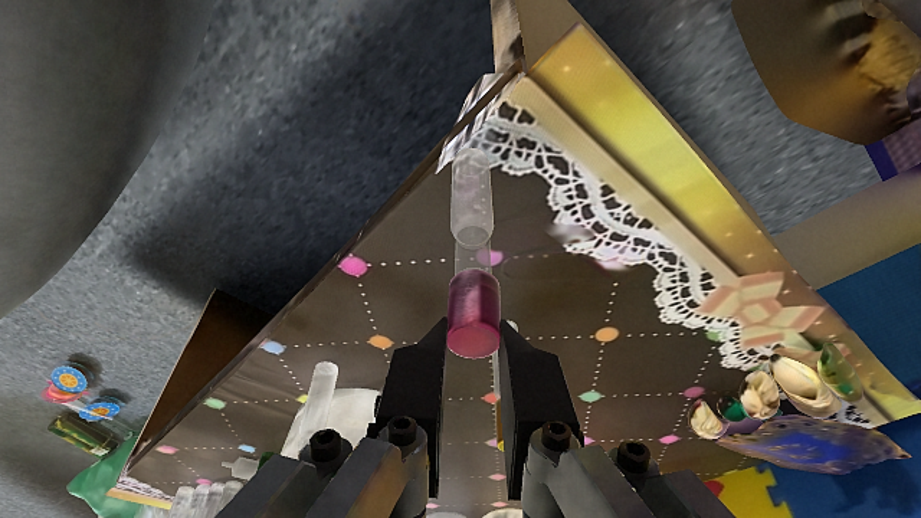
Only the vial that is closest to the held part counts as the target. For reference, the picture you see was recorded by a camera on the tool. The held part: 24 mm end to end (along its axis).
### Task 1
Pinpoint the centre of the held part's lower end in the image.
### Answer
(474, 287)

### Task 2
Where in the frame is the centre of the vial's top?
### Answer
(473, 280)

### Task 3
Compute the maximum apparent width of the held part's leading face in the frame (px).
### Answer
50 px

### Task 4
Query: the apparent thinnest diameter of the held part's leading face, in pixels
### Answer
36 px

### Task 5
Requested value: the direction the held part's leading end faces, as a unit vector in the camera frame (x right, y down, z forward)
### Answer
[0.04, -0.66, 0.75]

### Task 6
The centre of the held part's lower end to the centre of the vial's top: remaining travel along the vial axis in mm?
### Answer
3.2 mm

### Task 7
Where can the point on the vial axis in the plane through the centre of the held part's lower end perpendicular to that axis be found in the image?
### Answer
(473, 287)

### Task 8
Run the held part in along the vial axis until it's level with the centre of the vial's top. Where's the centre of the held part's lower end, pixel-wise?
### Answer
(474, 280)

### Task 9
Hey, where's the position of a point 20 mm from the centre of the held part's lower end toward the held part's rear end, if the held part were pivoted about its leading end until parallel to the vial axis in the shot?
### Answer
(475, 336)

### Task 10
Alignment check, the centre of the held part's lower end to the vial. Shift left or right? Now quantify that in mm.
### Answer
left, 0.3 mm

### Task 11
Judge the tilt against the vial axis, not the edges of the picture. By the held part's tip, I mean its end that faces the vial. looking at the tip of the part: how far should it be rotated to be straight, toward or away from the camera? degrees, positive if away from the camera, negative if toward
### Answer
-3°

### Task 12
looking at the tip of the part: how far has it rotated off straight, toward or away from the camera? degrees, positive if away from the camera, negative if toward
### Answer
+3°

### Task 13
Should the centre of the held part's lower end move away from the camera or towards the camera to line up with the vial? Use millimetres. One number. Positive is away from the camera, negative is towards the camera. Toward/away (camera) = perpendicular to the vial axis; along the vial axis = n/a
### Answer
-0.1

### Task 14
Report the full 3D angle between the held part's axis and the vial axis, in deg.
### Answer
4 degrees
